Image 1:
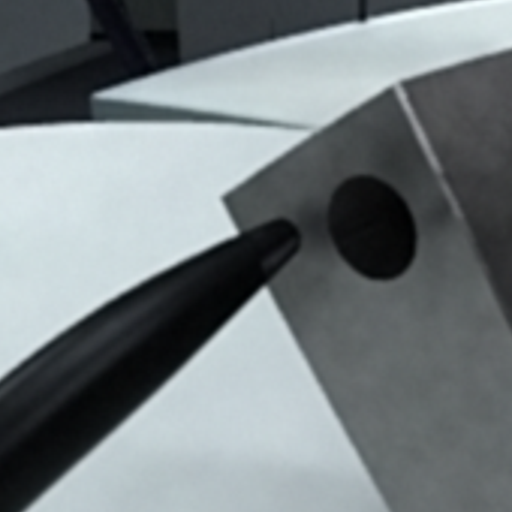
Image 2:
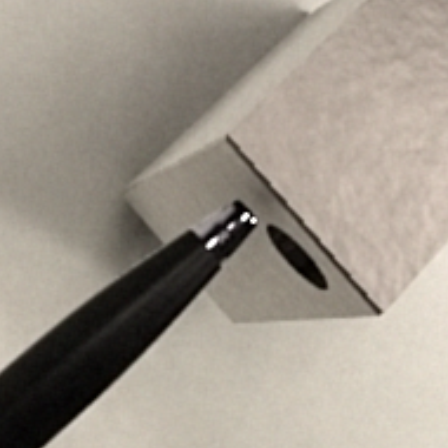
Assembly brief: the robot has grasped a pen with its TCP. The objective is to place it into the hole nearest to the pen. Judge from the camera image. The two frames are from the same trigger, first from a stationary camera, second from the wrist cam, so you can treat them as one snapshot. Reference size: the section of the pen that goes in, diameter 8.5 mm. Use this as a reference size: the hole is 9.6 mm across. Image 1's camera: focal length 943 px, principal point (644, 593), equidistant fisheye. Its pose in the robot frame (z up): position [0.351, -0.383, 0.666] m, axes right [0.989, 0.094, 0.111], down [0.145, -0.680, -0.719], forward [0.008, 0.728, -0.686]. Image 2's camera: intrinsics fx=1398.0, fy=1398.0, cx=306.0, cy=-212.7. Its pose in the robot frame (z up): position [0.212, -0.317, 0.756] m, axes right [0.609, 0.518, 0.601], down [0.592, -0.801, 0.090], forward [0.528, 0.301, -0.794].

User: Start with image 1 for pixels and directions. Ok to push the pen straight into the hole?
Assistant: No. Tilt the pen's rear end 5° toward the top of the picture and 3° toward the viewer, pivoting on its leading end. Shift the pen 0.29 cm toward the bottom of the picture and 0.78 cm toward the viewer. Then push it straight in.
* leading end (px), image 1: (288, 234)
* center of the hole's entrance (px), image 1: (370, 228)
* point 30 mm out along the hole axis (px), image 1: (88, 398)
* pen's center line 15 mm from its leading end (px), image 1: (164, 321)
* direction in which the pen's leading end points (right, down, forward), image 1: [0.42, -0.67, 0.61]
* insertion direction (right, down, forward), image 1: [0.40, -0.60, 0.69]
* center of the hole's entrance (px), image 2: (296, 257)
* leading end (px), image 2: (248, 211)
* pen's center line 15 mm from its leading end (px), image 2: (139, 305)
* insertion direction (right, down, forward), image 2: [0.68, -0.57, 0.45]
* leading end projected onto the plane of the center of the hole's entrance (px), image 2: (257, 201)
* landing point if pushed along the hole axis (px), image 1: (299, 228)
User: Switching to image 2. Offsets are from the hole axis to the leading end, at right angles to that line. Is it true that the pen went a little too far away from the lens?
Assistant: No
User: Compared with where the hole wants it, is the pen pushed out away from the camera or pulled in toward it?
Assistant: Pulled in
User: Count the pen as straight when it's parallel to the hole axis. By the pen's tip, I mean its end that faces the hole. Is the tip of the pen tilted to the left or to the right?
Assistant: The tip is tilted to the right.
